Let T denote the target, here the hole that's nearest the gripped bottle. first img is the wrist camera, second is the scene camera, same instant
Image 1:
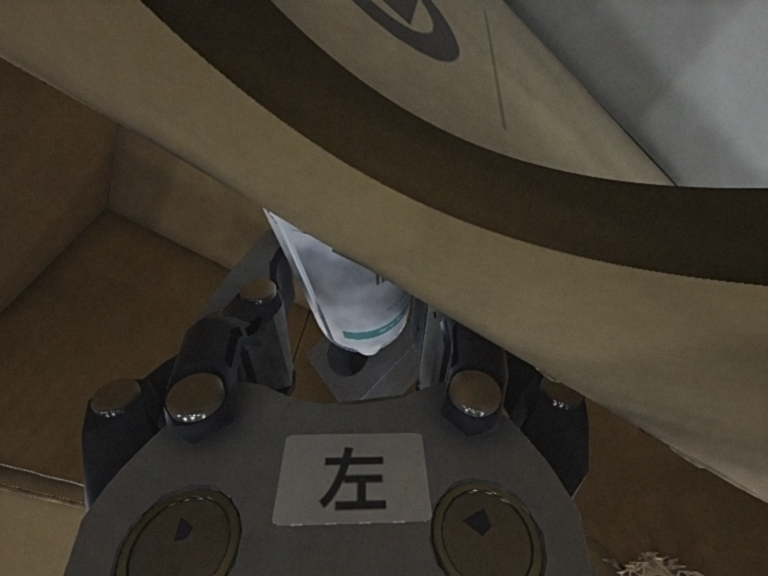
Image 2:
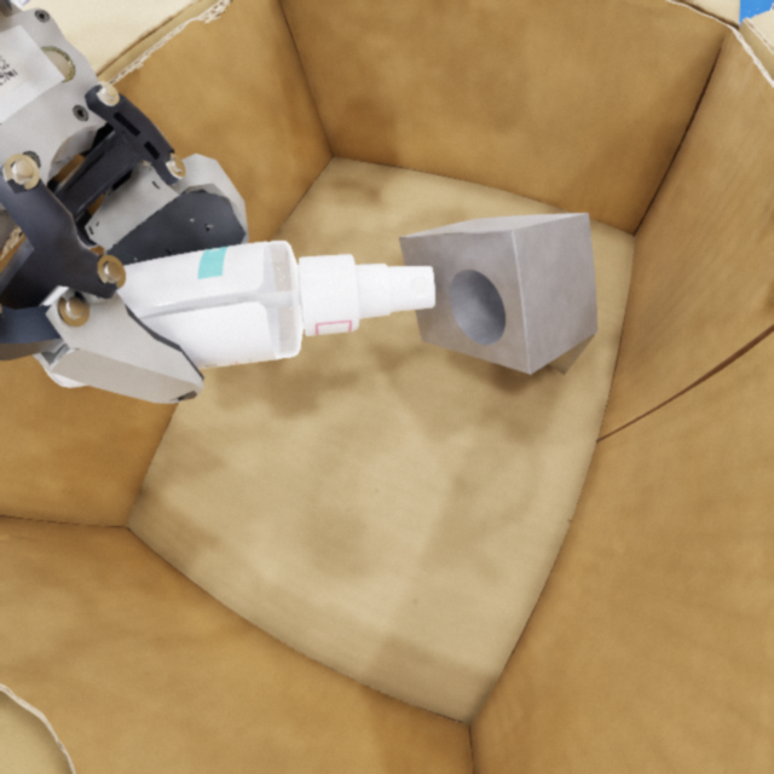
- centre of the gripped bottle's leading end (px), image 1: [368, 342]
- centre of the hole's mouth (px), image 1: [347, 352]
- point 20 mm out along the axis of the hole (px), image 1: [329, 345]
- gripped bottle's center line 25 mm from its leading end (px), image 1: [365, 327]
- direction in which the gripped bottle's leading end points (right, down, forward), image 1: [0.01, 0.43, 0.90]
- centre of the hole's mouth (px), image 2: [475, 307]
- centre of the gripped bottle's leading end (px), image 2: [431, 286]
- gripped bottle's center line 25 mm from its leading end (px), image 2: [360, 291]
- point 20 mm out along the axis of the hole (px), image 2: [430, 327]
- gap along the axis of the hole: 6 mm
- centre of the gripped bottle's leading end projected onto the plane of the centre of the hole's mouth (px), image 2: [445, 282]
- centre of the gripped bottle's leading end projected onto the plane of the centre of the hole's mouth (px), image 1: [373, 345]

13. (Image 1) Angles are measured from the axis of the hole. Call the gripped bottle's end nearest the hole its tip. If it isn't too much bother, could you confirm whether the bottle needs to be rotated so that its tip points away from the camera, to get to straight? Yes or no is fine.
No

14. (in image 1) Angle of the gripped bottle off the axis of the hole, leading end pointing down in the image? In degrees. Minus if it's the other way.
13

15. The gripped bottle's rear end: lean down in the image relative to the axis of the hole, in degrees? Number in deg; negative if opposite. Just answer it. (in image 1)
-13

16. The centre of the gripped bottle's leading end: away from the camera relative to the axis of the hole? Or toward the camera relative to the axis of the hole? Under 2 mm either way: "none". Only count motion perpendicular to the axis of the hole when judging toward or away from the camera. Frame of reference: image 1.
toward

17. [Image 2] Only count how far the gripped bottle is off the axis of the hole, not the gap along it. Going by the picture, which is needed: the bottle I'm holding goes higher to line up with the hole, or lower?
lower

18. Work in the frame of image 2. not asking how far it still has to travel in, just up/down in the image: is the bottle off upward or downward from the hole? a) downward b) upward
b
